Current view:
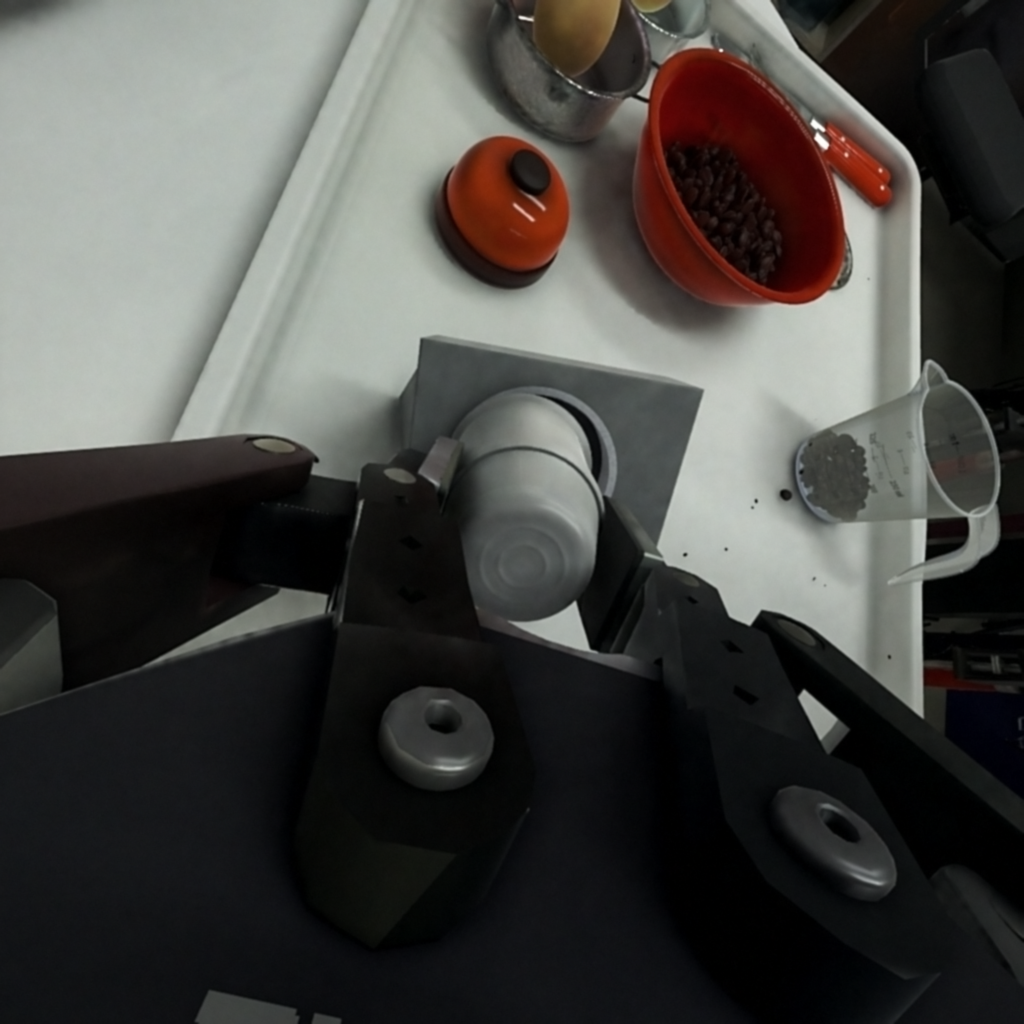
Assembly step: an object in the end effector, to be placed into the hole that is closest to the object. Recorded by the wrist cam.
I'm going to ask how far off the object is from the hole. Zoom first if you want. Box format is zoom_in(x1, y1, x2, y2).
zoom_in(360, 280, 660, 580)
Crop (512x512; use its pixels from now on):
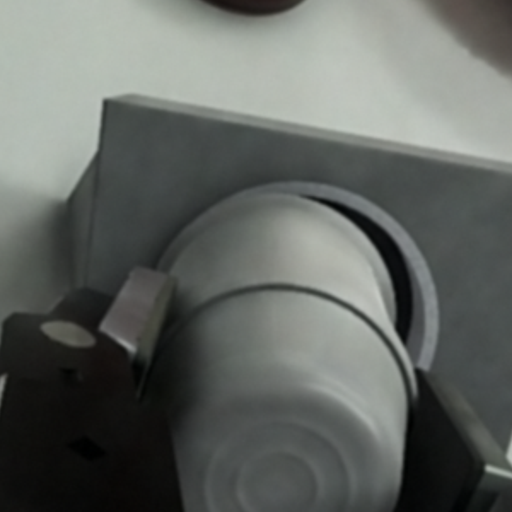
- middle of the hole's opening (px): (292, 330)
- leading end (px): (271, 316)
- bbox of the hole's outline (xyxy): [160, 195, 424, 450]
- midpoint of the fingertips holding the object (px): (274, 377)
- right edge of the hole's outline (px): (425, 316)
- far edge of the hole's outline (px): (304, 450)
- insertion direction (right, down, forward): [0.00, -0.35, 0.94]
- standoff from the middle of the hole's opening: 0.001 m
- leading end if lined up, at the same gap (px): (293, 331)
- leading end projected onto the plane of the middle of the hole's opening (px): (271, 315)

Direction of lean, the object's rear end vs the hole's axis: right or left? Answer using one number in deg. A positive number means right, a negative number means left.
0

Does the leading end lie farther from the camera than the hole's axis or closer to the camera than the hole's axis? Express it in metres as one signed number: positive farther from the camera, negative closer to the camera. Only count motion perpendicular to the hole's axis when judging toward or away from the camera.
-0.003
